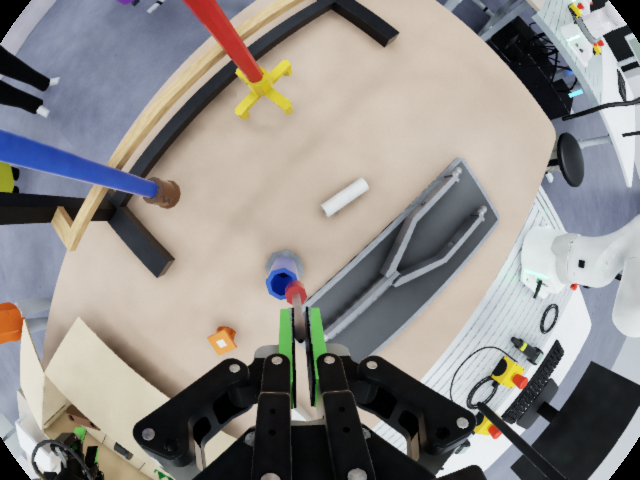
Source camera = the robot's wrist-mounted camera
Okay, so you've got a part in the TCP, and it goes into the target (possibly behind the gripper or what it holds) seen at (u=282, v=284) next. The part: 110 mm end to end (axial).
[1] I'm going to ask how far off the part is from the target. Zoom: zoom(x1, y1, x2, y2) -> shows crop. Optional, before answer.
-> zoom(230, 240, 330, 340)
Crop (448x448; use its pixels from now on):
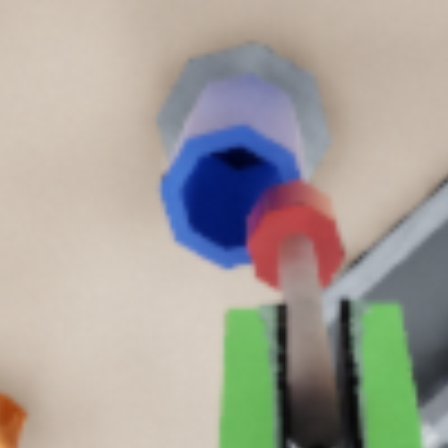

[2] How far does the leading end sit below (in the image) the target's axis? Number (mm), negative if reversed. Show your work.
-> Leading end at (293,223), target at (233,198)
Gap along the axis ≈ 1.2 mm
Pushed straight in, it lands at (293,221)
Its miss has a component of 23.9 px down in the image
Scale that way ≈ 4.53 px/mm
Offset = 23.9 / 4.53 = 5.3 mm
Answer: 5.3

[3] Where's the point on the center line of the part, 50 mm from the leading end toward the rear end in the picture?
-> (301,298)

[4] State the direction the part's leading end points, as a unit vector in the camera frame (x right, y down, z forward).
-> [-0.12, -0.07, 0.99]

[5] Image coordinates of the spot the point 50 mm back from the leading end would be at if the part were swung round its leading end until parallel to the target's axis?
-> (298,300)
